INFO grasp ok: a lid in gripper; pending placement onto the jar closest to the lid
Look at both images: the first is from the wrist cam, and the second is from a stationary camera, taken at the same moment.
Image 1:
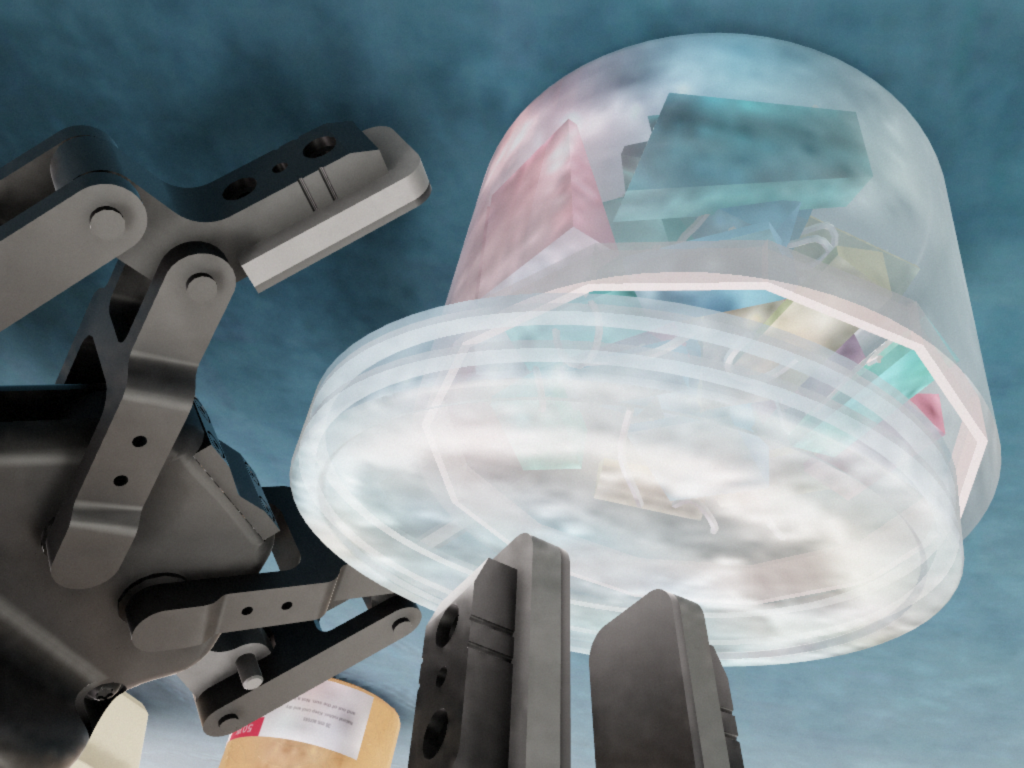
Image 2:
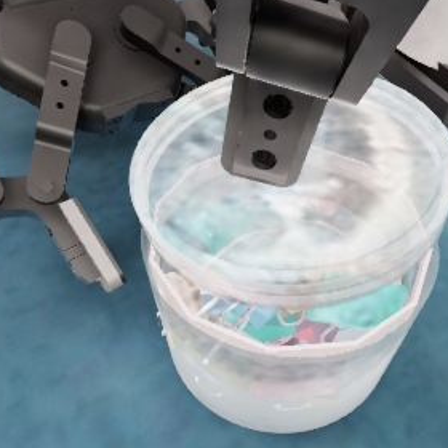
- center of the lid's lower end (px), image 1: (614, 490)
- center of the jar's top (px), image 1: (686, 475)
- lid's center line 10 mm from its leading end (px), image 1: (607, 546)
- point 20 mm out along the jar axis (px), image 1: (680, 578)
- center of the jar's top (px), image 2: (292, 227)
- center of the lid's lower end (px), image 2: (293, 180)
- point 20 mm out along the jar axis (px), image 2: (298, 180)
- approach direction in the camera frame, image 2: [-0.08, 0.62, 0.78]
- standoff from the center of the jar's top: 9 mm
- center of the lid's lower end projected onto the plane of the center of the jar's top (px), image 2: (290, 199)
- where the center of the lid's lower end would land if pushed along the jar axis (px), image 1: (619, 447)

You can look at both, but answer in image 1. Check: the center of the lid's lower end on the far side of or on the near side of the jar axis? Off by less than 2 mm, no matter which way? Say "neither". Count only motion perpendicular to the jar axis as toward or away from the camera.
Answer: near side

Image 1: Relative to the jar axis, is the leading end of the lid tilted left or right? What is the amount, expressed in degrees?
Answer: right, 1 degree

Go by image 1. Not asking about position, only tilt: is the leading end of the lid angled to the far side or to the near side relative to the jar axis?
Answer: near side

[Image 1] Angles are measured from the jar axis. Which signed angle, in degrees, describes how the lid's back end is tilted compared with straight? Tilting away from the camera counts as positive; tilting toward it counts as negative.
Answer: +7°
